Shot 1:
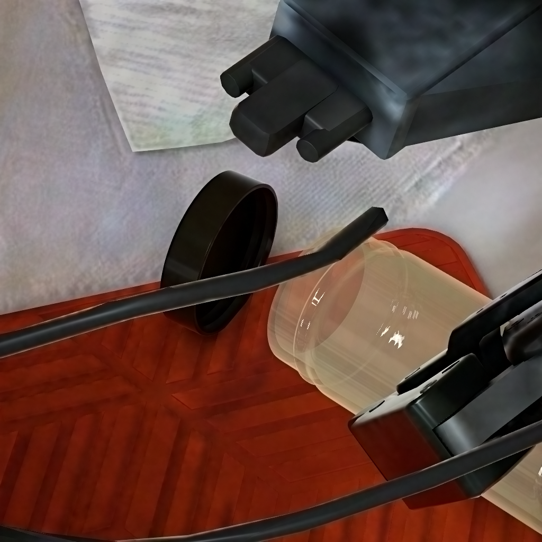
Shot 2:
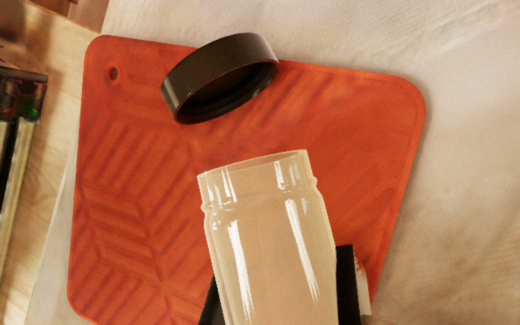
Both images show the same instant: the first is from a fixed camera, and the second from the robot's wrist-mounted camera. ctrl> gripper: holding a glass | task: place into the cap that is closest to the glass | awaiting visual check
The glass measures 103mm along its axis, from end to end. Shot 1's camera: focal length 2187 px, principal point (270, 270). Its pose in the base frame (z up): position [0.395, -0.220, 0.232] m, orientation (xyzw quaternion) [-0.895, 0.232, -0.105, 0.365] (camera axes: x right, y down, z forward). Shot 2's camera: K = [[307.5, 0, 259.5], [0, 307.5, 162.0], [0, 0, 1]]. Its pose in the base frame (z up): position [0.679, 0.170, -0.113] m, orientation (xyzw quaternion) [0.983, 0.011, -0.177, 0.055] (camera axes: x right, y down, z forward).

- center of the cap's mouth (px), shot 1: (236, 260)
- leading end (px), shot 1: (320, 294)
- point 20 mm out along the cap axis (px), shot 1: (294, 285)
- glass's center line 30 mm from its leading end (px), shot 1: (396, 341)
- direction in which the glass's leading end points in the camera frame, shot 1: [-0.72, -0.44, 0.54]
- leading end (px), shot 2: (252, 163)
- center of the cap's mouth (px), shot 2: (228, 95)
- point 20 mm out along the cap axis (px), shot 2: (250, 137)
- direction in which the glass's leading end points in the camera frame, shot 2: [-0.23, -0.97, 0.07]
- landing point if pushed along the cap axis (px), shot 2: (217, 98)
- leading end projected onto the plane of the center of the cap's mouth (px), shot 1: (231, 256)
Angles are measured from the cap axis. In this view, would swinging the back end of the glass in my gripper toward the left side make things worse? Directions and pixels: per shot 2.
Yes
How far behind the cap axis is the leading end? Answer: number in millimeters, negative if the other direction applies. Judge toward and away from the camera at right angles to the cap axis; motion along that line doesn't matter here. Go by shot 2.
-3.2
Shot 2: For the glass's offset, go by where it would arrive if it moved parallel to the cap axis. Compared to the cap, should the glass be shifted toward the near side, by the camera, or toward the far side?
Toward the far side, 3.2 mm.
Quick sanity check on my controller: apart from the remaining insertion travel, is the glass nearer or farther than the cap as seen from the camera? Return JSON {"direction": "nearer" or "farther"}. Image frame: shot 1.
{"direction": "nearer"}
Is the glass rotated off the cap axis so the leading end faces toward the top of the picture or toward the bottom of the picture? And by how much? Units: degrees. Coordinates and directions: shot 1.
up, 7°
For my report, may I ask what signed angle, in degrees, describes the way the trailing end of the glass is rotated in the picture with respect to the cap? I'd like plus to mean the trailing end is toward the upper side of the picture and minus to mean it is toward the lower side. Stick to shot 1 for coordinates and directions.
-7°
